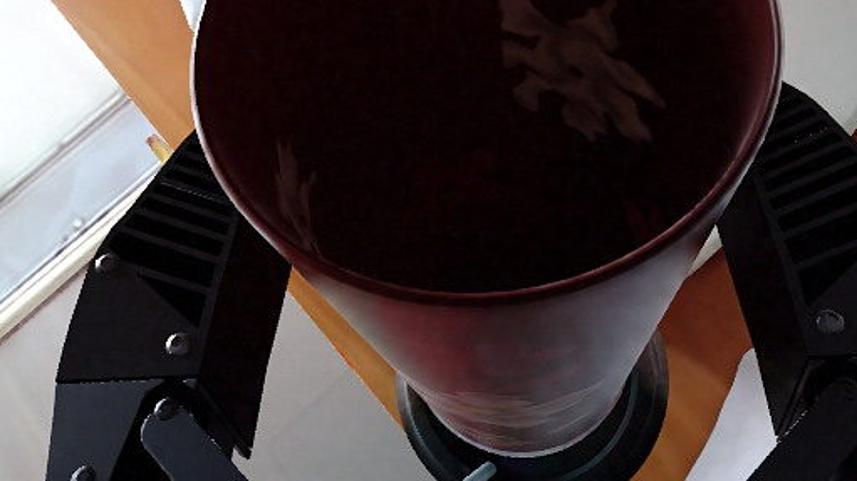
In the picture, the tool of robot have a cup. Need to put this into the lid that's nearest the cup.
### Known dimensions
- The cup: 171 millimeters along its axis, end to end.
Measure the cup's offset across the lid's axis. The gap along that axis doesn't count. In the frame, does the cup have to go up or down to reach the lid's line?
It has to go down in the frame.
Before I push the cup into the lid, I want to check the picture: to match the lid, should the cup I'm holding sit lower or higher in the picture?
lower
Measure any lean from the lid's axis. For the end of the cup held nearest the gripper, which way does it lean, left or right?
right
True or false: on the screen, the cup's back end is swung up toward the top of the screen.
True
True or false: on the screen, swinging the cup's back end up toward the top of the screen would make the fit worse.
True
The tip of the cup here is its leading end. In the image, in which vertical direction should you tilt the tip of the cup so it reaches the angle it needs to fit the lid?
Up
